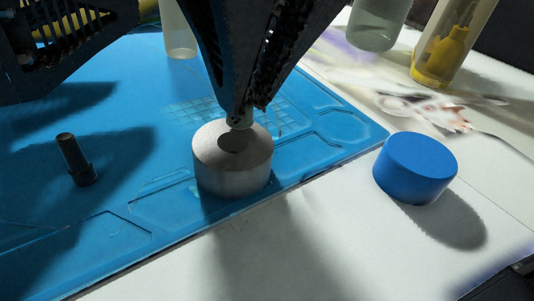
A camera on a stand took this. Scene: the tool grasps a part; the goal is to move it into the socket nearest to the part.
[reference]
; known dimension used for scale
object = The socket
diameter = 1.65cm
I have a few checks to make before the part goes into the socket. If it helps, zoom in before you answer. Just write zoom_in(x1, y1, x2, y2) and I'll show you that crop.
zoom_in(160, 80, 260, 180)
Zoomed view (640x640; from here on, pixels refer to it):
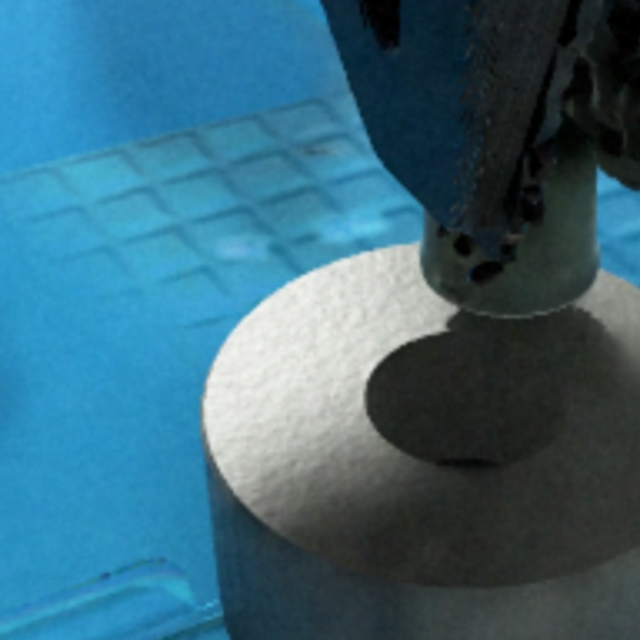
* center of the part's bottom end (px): [510, 265]
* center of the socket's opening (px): [469, 396]
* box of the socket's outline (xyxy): [365, 331, 572, 468]
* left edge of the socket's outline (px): [363, 393]
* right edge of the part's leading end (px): [600, 266]
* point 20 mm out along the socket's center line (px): [473, 189]
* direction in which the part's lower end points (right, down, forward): [-0.06, 0.77, 0.64]
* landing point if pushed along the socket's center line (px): [508, 308]

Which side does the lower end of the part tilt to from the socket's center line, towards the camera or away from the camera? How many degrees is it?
towards, 3.5°

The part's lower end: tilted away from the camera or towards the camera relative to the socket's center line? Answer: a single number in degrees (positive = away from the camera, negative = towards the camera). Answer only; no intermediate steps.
-3.5

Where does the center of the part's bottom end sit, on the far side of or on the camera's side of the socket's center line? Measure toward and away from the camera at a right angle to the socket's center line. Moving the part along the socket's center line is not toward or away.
far side
